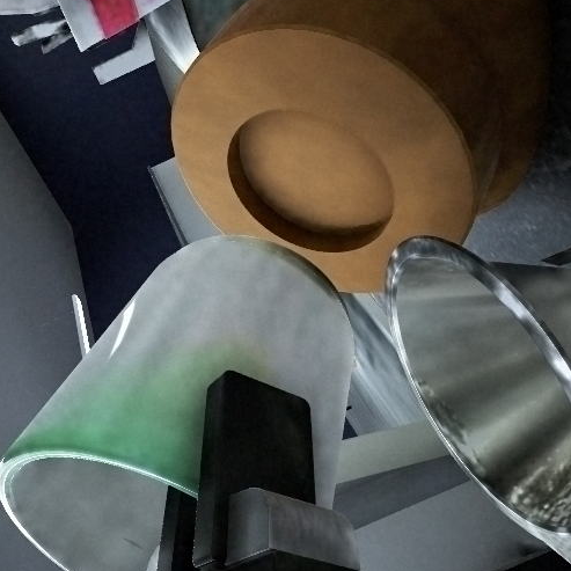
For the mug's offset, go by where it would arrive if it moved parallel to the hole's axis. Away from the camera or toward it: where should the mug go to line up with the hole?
Away from it
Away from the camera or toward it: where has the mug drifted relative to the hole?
Toward it
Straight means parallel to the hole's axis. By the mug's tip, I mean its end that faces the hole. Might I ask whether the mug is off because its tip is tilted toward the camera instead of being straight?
No
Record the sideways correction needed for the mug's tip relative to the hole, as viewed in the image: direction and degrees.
Right, 3°
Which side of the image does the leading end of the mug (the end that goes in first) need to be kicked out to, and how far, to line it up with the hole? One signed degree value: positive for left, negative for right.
-3°
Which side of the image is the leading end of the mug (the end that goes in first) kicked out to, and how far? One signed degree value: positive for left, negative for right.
3°
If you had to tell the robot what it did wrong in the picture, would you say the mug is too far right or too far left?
I'd say it's too far right.
